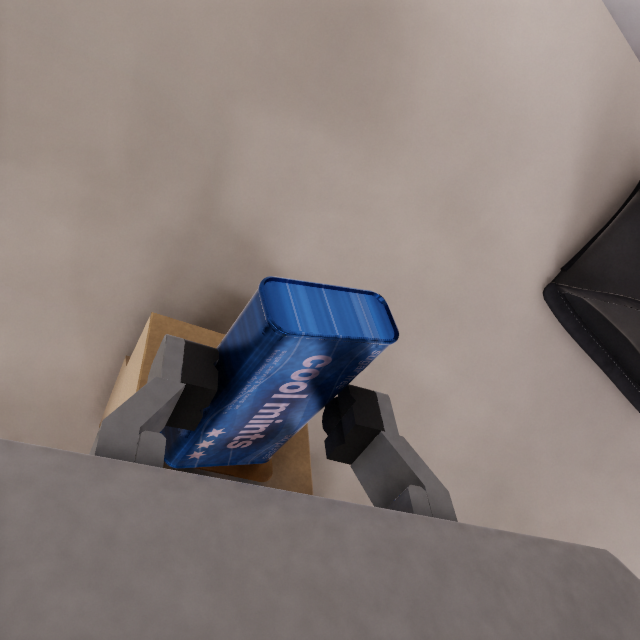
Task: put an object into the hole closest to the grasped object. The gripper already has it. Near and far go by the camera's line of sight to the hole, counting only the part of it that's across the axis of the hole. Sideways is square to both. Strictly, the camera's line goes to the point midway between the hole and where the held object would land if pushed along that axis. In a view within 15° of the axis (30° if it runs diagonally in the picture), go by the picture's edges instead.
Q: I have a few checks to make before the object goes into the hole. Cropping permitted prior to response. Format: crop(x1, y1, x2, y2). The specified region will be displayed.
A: crop(50, 200, 400, 550)
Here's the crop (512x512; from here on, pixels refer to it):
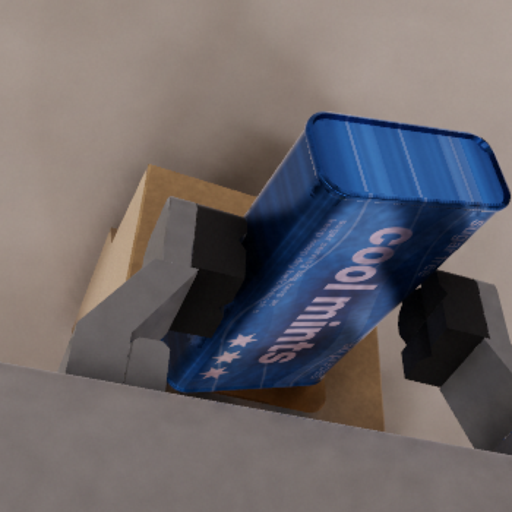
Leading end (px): (244, 355)
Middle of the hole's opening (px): (246, 365)
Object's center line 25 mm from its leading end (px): (288, 305)
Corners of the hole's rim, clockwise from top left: (166, 313), (324, 351), (326, 416), (156, 381)
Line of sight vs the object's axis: 33.4°
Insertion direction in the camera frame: [-0.48, 0.66, 0.58]
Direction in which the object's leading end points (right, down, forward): [-0.50, 0.57, 0.65]
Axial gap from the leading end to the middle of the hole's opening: 2.3 mm
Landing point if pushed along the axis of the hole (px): (241, 360)

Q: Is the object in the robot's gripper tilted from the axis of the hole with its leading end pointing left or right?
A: Left

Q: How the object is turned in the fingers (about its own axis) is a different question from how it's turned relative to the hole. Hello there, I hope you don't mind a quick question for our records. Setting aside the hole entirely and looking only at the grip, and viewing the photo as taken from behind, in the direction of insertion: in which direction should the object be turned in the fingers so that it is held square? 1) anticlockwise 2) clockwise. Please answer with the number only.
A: 2

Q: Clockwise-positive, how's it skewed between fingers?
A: -15.3°

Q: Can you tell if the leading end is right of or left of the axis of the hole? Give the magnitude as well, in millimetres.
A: 1.7 mm left

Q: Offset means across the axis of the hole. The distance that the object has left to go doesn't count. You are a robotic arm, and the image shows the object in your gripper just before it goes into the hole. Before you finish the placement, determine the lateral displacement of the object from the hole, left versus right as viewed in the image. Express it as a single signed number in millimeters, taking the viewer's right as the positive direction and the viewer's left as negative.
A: -1.7 mm

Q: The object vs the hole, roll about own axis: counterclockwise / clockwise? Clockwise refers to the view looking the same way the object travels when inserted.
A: Counterclockwise

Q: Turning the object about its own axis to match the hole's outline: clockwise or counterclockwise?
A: Clockwise

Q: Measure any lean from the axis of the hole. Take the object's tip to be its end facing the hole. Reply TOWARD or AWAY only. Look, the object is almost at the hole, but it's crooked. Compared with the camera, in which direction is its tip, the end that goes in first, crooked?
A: AWAY

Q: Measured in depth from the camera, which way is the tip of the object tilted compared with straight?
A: Away from the camera
